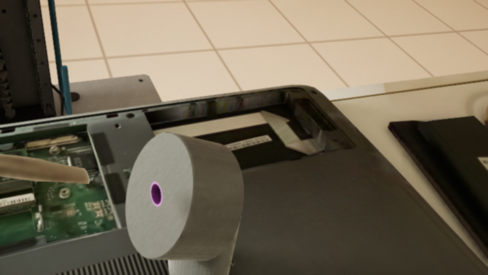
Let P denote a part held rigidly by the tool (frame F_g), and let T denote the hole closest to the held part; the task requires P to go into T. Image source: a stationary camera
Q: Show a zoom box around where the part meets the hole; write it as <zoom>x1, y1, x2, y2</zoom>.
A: <zoom>0, 55, 220, 275</zoom>
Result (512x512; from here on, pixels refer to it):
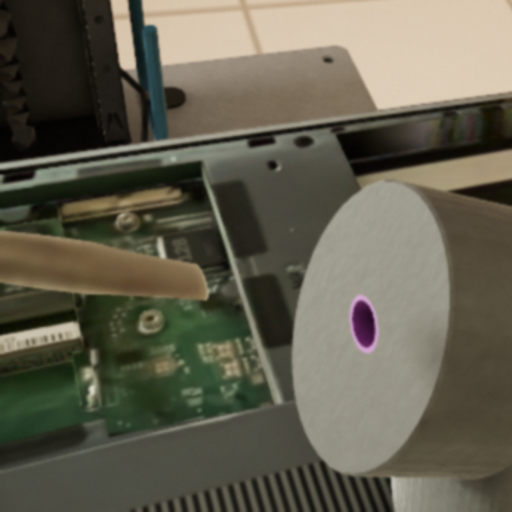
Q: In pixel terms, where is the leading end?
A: (202, 282)
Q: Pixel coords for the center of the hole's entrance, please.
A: (363, 323)
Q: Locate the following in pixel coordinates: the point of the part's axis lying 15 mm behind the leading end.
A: (103, 269)
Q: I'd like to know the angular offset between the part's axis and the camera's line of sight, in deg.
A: 62.2
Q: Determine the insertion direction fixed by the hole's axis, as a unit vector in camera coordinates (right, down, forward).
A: [0.74, 0.19, 0.64]
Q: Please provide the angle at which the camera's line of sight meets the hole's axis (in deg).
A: 59.0
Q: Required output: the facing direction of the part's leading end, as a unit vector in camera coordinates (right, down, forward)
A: [0.68, 0.17, 0.71]
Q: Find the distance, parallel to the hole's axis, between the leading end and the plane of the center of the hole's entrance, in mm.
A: 27.7 mm
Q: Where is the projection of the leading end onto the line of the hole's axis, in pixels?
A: (202, 303)
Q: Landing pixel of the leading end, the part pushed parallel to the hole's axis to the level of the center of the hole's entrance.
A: (362, 304)
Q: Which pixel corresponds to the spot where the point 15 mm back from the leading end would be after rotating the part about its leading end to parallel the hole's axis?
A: (99, 267)
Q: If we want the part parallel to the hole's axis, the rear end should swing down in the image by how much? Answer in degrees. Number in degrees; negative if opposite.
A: -0.9
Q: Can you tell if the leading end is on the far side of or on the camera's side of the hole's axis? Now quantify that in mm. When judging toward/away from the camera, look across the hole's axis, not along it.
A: 1.3 mm to the far side
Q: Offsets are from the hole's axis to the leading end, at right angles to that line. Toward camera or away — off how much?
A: 1.3 mm away from the camera.
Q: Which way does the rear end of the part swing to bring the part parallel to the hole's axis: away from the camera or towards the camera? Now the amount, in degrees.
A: 5.0 degrees away
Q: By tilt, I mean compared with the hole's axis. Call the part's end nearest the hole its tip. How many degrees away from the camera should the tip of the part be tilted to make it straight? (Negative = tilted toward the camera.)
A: -5.0°
